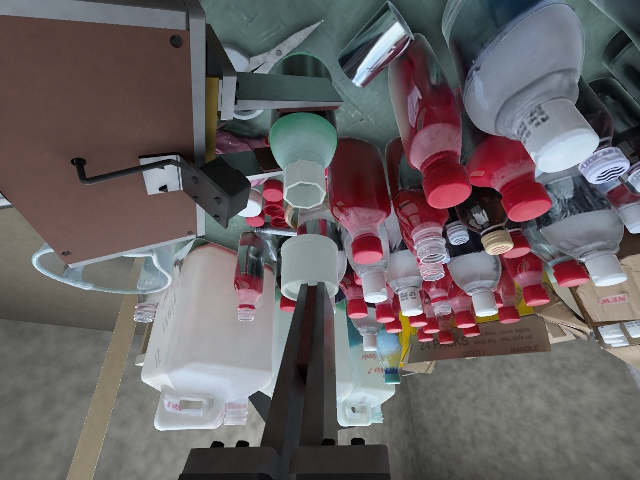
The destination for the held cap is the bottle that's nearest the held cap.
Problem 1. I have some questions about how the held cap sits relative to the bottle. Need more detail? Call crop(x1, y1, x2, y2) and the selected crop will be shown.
crop(240, 160, 400, 320)
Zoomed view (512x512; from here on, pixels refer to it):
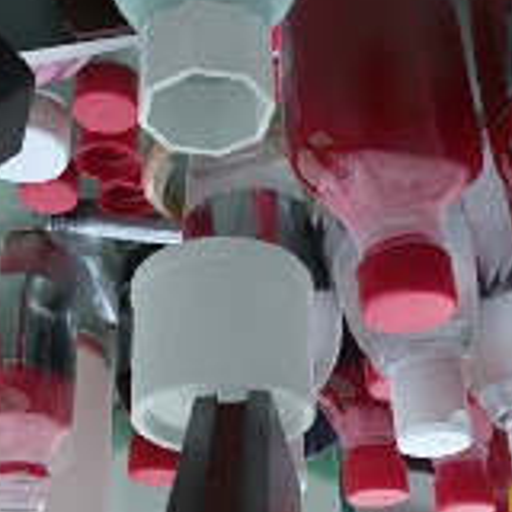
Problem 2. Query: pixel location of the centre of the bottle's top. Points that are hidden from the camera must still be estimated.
(206, 114)
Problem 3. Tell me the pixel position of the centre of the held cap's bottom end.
(222, 281)
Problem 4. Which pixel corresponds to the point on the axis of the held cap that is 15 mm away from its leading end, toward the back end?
(222, 359)
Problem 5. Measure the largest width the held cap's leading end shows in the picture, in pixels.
180
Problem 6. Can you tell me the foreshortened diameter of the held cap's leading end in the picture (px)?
95
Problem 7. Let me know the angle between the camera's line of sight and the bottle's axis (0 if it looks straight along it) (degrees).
51
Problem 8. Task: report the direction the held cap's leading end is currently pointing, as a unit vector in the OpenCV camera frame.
[-0.03, -0.83, 0.55]
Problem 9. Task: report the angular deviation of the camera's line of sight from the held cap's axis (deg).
58
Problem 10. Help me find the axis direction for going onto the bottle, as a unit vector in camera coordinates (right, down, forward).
[-0.04, -0.86, 0.51]
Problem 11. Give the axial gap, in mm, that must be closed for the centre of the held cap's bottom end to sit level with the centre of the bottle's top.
32.3 mm
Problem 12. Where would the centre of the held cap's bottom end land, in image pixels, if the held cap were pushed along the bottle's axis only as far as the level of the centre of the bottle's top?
(218, 134)
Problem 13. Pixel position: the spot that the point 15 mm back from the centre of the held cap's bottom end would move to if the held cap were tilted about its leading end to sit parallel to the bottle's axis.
(224, 361)
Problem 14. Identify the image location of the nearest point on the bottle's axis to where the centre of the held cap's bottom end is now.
(209, 265)
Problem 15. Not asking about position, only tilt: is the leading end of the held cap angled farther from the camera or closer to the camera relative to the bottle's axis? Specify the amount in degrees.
3 deg farther
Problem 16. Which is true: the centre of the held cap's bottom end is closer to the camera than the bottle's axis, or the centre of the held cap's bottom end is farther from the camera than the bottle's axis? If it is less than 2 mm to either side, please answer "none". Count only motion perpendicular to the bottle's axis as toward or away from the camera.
Farther
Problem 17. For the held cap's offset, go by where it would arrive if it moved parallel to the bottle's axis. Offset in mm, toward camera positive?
-5.9 mm
